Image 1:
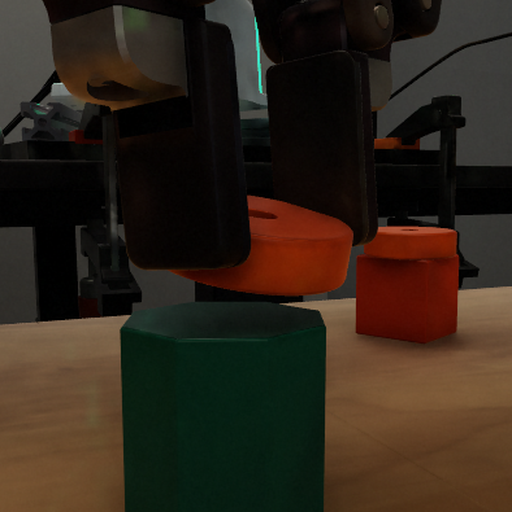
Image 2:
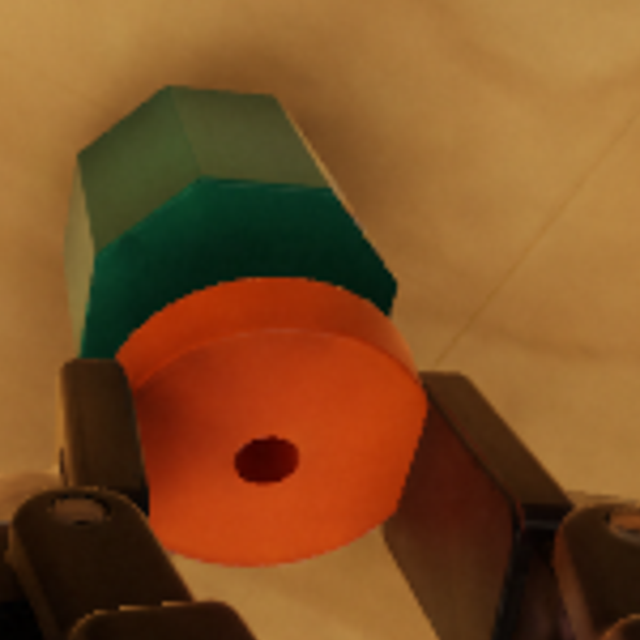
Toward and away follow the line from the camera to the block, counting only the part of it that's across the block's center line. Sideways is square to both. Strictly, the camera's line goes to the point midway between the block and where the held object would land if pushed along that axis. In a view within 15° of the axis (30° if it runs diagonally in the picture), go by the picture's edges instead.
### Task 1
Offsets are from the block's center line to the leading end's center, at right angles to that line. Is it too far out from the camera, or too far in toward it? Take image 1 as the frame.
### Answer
Too far in toward the camera, 2 mm.

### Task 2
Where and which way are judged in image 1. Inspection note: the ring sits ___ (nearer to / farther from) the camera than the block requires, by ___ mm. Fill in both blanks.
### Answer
Nearer to, 2 mm

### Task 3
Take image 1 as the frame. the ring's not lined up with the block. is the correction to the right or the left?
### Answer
to the left

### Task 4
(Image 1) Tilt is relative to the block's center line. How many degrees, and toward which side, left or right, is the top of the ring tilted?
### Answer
8 degrees, right

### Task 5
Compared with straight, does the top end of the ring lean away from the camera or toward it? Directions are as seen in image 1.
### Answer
toward

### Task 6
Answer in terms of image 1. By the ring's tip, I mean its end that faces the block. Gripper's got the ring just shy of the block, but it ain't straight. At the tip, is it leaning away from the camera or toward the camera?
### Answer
Away
